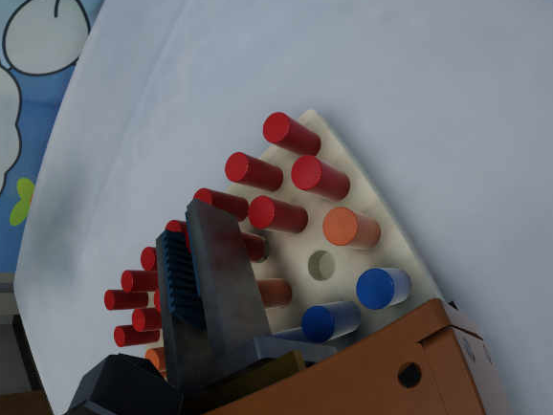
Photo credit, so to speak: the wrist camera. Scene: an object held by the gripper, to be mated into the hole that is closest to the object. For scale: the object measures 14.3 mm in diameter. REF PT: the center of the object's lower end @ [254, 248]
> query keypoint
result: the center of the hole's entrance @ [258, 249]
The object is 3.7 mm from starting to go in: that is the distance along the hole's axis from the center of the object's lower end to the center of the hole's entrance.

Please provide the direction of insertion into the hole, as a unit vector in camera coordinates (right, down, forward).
[0.71, 0.05, 0.71]

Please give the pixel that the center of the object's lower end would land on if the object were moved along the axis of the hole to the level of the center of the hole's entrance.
[258, 249]

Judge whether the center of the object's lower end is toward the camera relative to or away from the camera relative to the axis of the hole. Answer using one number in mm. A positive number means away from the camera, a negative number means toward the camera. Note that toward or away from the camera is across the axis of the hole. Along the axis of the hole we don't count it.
-0.2

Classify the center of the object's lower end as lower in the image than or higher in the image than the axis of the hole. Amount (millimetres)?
higher, 0.1 mm

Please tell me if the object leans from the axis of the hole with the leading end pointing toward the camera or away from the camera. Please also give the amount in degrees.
toward, 3°
